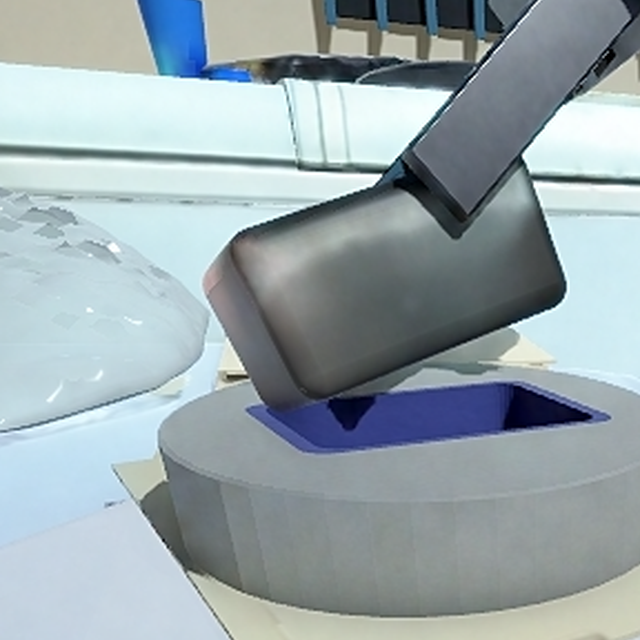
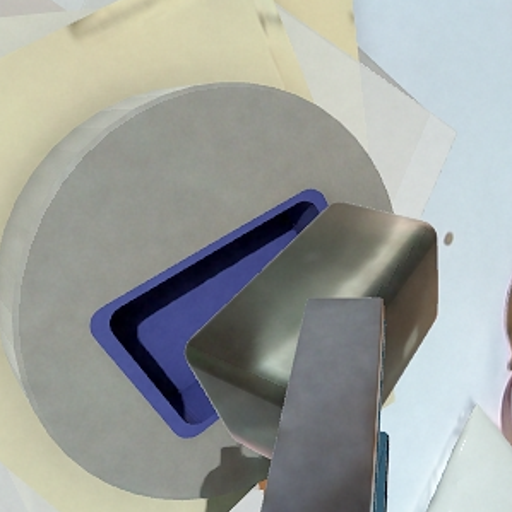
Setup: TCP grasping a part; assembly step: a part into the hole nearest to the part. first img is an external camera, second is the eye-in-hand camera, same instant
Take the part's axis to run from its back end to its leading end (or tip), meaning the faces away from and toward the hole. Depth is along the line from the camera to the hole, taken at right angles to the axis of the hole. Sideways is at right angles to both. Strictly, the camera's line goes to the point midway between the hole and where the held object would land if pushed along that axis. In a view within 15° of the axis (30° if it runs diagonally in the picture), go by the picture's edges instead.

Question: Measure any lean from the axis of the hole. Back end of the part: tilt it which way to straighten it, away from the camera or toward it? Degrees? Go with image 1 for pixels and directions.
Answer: Toward the camera, 10°
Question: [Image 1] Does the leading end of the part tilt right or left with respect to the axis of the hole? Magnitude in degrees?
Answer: right, 20 deg
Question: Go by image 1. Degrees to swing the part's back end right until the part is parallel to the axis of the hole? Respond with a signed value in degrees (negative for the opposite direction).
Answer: 20
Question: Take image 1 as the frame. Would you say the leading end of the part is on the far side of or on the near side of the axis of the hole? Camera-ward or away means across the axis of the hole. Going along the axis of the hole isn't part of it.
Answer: near side
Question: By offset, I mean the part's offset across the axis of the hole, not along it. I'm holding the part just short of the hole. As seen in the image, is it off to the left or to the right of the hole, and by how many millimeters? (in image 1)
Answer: To the left, 2.0 mm
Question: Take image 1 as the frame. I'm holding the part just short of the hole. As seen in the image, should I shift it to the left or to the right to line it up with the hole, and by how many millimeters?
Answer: To the right, 2.0 mm
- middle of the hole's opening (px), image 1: x=432, y=413
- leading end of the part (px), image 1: x=421, y=360
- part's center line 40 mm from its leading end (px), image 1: x=354, y=208
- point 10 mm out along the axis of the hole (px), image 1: x=429, y=378
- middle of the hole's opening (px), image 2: x=251, y=307
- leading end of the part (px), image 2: x=279, y=309
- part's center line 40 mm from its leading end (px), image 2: x=388, y=350
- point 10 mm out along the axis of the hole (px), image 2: x=266, y=315
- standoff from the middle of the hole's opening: 1.55 cm
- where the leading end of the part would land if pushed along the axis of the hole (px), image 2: x=255, y=298
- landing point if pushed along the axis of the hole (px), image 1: x=425, y=415
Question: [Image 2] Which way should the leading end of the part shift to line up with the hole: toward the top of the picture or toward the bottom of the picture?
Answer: down
